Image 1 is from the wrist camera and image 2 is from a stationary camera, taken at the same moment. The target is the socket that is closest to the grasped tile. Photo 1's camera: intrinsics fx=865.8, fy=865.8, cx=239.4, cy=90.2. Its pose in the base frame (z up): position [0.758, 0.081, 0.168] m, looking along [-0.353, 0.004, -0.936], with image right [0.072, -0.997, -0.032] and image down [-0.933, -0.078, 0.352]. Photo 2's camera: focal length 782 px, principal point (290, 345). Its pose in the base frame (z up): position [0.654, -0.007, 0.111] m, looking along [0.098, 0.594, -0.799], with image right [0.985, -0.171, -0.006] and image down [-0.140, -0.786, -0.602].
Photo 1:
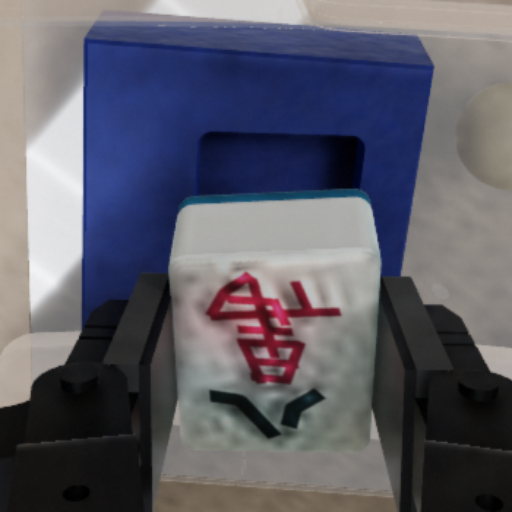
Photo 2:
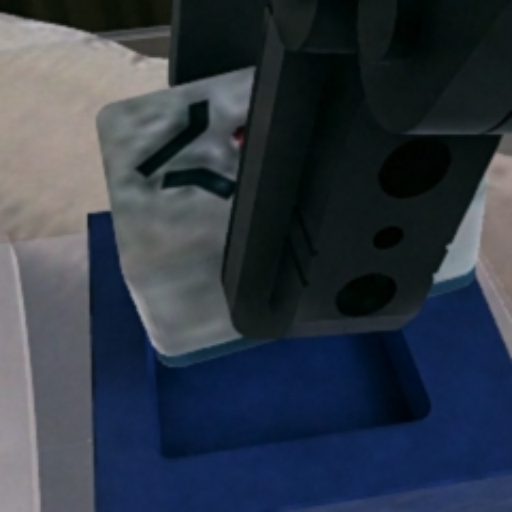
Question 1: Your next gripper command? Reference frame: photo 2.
Tilt the grasped tile's rear end 5.7° right, pivoting on its leading end. Roll it 5.3° clockwise, as seen from its rear end. Shift the grasped tile 2.1 mm left. Then guide it straight in.

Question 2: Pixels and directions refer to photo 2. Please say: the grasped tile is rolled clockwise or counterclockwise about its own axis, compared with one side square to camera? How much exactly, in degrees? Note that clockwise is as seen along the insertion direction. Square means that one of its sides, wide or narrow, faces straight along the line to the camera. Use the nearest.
8.9° counterclockwise
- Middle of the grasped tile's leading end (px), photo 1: (274, 286)
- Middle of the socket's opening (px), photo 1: (273, 226)
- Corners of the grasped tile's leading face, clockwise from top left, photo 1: (177, 186), (370, 186), (360, 376), (189, 375)
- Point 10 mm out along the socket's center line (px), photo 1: (273, 251)
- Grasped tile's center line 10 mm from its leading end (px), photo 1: (274, 323)
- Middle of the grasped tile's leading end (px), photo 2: (291, 242)
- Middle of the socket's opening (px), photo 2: (279, 352)
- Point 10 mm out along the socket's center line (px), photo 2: (278, 315)
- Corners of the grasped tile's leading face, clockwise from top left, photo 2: (127, 205), (396, 134), (480, 286), (162, 376)
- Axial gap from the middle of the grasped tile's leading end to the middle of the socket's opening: 26.2 mm
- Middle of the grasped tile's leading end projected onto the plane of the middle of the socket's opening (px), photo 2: (292, 350)
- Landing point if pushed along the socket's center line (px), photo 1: (273, 217)

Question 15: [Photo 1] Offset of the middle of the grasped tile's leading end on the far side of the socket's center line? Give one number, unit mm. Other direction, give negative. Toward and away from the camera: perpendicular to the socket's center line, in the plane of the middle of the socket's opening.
-2.2

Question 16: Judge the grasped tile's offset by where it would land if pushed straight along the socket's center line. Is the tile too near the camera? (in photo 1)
Yes
